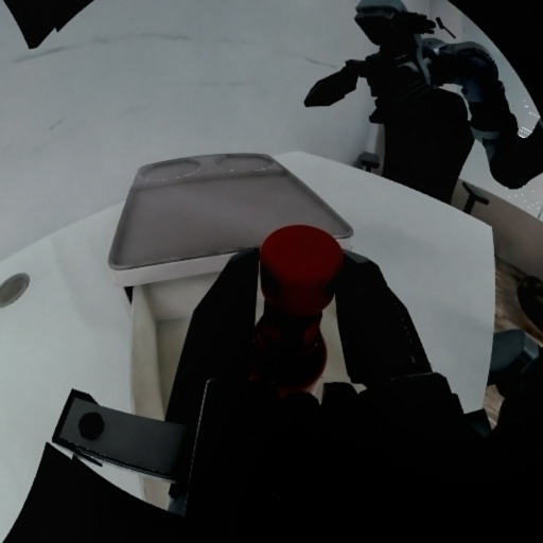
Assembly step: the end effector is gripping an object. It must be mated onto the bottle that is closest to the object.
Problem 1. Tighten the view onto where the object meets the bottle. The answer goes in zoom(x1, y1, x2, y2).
zoom(200, 220, 350, 370)
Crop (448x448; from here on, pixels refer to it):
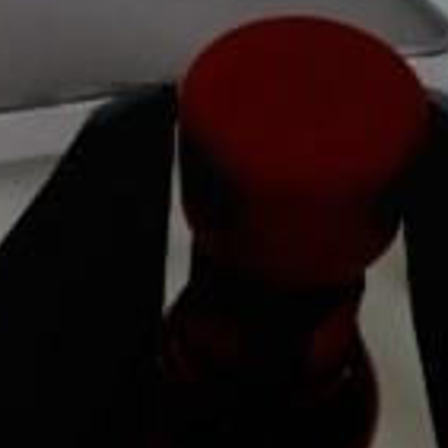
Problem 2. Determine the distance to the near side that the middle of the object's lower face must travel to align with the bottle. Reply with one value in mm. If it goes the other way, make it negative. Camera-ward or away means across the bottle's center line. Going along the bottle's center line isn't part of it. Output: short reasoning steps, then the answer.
Lower end at (292, 193), bottle at (278, 253)
Gap along the axis ≈ 5.7 mm
Pushed straight on, it lands at (287, 223)
Its miss has a component of 30.8 px to the far side
Scale that way ≈ 5.08 px/mm
Offset = 30.8 / 5.08 = 6.1 mm
=> +6.1
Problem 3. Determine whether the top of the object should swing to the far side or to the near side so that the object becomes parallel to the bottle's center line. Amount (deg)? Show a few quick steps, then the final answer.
Lower end at (292, 193)
20 mm back along its center line: (307, 89)
If it were straight, that would be at (312, 70)
The difference has a component of 17.0 px to the near side
At about 4.58 px/mm, that's 17.0 / 4.58 = 3.7 mm
Its top leans asin(3.7 / 20) = 11° that way, so its lower end points to the far side
=> far side, 11 degrees
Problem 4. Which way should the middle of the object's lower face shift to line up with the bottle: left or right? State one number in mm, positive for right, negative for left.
-0.6
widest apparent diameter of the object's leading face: 223 px
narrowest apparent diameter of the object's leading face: 175 px
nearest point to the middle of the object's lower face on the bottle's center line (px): (283, 223)
